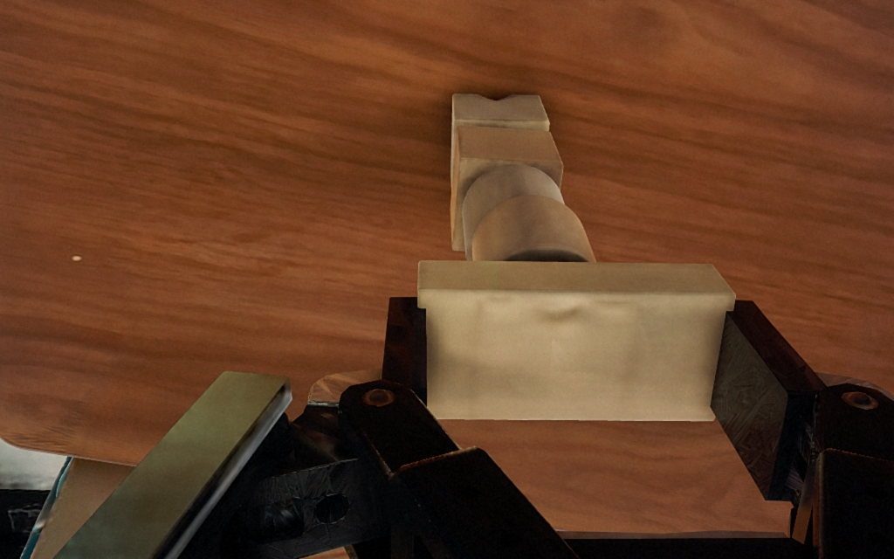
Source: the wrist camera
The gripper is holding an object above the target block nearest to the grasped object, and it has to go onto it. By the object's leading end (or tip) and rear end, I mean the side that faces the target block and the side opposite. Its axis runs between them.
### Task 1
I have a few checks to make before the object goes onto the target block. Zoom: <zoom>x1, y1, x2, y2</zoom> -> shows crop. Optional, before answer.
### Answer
<zoom>400, 130, 800, 530</zoom>
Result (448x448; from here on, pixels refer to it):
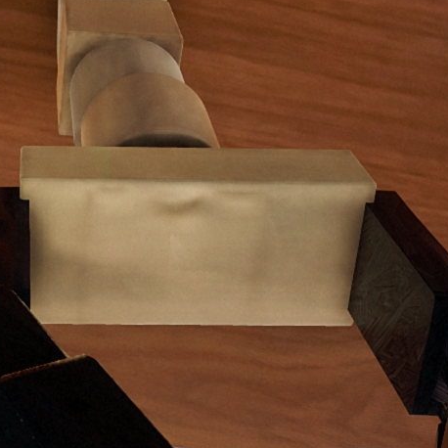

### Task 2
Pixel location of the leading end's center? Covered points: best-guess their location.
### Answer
(180,216)

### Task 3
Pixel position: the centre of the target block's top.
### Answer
(159,197)

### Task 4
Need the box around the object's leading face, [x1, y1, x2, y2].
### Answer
[19, 144, 351, 284]

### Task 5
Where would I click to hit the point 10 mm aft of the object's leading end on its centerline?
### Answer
(188,241)

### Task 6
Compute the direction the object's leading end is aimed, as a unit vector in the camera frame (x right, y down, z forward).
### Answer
[-0.02, -0.40, 0.92]

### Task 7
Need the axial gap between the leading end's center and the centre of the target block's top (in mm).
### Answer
8.3

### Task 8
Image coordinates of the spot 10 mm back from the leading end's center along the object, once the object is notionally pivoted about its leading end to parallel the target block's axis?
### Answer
(188,245)

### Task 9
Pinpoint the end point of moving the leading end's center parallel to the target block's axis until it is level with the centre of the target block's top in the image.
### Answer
(174,194)

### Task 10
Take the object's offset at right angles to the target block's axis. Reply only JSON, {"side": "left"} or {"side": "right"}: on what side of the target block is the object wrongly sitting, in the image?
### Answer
{"side": "right"}

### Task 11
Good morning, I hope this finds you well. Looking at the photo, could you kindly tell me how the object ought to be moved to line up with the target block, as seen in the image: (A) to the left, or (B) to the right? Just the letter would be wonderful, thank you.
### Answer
A

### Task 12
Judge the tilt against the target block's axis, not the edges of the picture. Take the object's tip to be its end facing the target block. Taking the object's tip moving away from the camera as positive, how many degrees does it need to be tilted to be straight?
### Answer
-4°

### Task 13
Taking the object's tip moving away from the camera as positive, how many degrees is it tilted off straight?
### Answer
4°
